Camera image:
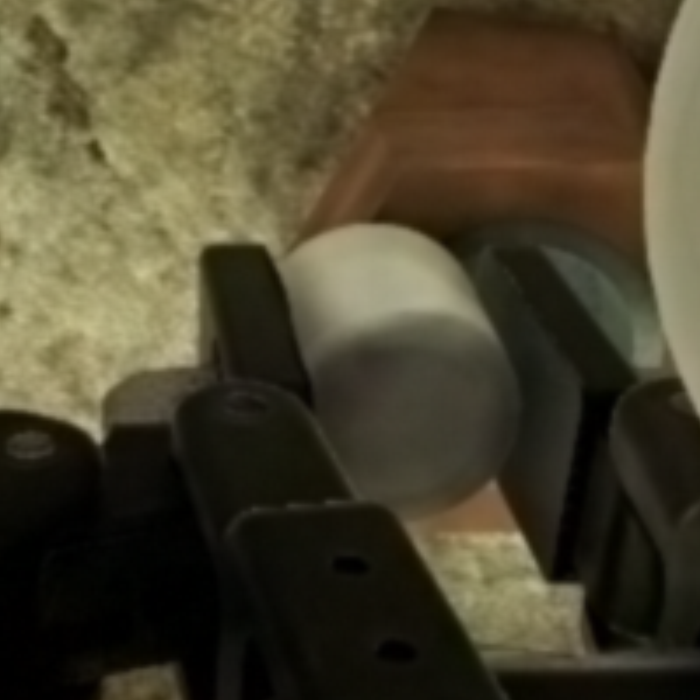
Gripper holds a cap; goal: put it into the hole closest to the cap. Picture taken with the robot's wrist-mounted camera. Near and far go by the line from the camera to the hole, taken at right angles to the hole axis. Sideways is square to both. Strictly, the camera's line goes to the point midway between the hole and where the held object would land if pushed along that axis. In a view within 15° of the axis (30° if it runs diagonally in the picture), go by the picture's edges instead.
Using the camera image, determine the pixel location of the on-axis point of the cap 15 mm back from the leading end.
(383, 387)
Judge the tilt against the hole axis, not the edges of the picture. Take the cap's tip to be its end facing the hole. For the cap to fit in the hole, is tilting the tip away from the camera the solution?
Yes
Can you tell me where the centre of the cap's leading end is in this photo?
(362, 328)
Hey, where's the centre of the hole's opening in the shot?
(511, 359)
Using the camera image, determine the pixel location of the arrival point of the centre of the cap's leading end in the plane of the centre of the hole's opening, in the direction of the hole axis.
(353, 300)
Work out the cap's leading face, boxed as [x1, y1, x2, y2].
[249, 222, 476, 427]
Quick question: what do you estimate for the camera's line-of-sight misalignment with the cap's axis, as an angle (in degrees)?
27
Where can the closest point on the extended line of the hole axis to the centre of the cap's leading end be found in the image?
(528, 388)
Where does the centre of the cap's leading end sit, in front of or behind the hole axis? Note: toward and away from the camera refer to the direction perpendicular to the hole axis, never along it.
In front
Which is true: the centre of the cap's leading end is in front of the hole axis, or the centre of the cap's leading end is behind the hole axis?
In front
